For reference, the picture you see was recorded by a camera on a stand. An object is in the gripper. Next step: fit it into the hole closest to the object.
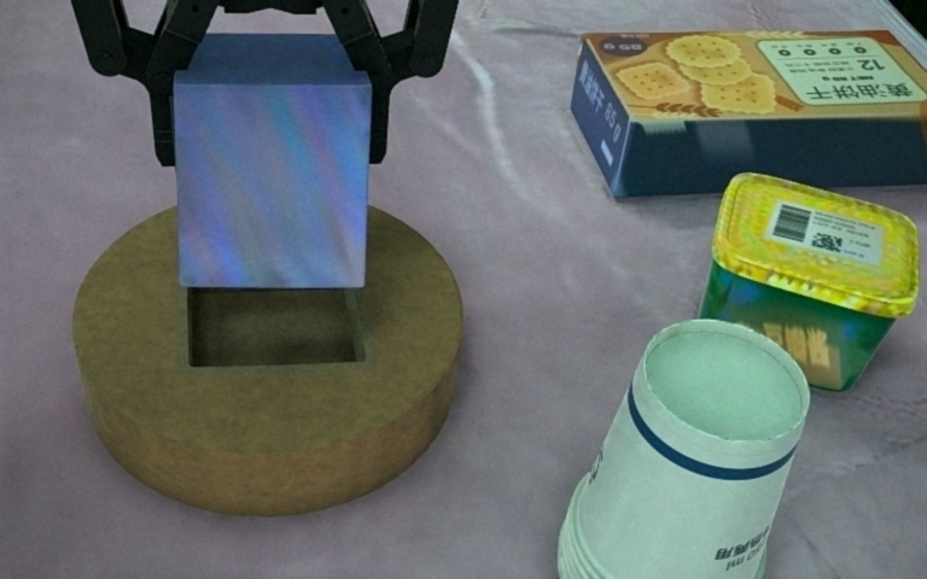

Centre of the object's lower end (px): (272, 247)
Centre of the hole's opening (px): (273, 302)
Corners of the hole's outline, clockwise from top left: (188, 248), (350, 243), (365, 361), (183, 370)
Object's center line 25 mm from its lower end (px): (271, 188)
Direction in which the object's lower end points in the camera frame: [-0.06, 0.88, 0.47]
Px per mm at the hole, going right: 2.4
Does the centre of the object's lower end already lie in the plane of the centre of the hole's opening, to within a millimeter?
No
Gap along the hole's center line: 34 mm
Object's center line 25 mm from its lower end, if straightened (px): (271, 197)
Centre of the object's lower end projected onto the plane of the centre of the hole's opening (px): (274, 308)
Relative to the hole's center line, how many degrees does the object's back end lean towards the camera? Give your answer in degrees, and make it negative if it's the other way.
-14
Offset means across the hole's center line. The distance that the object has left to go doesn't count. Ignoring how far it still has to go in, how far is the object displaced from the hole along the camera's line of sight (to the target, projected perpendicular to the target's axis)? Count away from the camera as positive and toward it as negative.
-4 mm
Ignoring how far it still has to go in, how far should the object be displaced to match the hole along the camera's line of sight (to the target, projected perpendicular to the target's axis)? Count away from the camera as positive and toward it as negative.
+4 mm
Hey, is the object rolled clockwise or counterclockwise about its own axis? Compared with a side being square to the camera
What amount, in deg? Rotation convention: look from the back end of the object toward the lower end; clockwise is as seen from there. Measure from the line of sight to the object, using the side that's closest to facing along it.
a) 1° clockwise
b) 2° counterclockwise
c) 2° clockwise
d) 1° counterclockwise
c
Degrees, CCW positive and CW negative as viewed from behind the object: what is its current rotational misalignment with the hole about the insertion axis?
-3°
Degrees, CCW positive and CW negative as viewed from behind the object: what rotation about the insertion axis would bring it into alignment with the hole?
3°
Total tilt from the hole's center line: 15°
